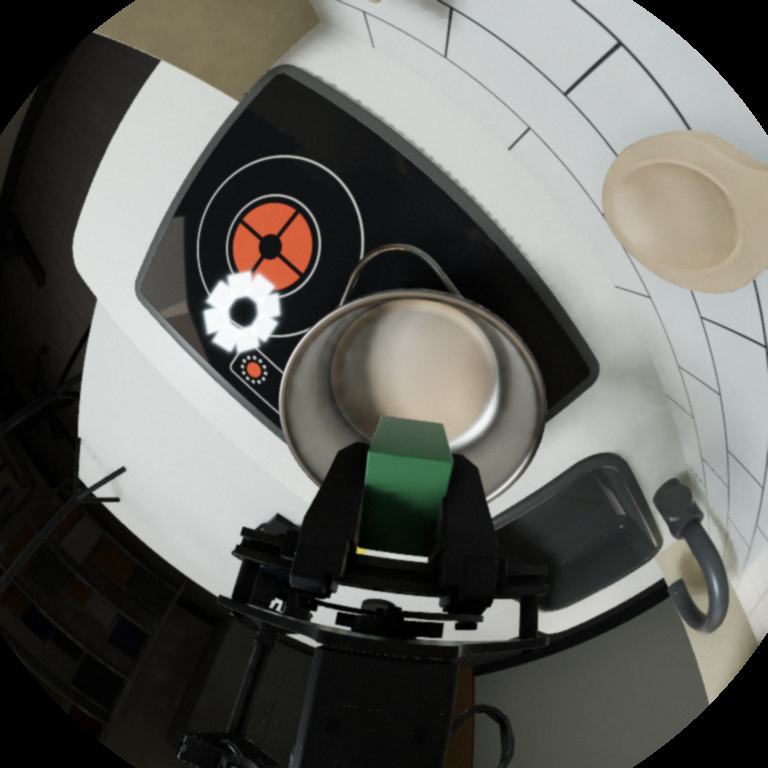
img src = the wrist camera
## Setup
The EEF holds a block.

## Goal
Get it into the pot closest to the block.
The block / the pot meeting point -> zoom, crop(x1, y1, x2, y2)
crop(130, 170, 590, 630)
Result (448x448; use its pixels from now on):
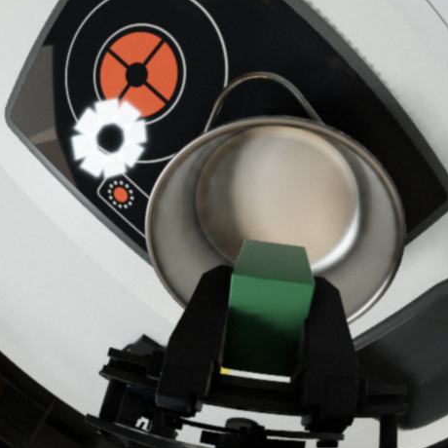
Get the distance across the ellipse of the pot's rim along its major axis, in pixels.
250
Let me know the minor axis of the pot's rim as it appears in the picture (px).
216
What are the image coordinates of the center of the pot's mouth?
(273, 255)
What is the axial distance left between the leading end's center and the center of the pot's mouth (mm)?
10
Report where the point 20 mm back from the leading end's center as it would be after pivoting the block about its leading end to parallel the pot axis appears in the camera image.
(265, 316)
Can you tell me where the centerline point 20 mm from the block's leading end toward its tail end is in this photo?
(267, 305)
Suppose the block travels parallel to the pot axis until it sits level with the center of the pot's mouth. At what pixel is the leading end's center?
(270, 270)
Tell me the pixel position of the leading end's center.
(268, 284)
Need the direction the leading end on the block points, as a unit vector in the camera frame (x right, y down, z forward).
[0.10, -0.18, 0.98]
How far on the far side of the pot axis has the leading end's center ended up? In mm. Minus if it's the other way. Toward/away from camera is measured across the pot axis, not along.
8
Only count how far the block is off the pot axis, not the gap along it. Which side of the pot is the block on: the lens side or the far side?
the far side
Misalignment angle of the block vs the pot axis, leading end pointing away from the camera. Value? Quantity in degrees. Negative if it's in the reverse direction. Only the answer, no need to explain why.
14
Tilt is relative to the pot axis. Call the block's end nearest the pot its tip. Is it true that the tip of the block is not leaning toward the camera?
Yes
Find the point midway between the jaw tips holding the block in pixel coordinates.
(268, 296)
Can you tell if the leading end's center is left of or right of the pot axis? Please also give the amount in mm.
1 mm left
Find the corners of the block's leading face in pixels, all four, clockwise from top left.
(244, 238), (305, 246), (290, 324), (235, 316)
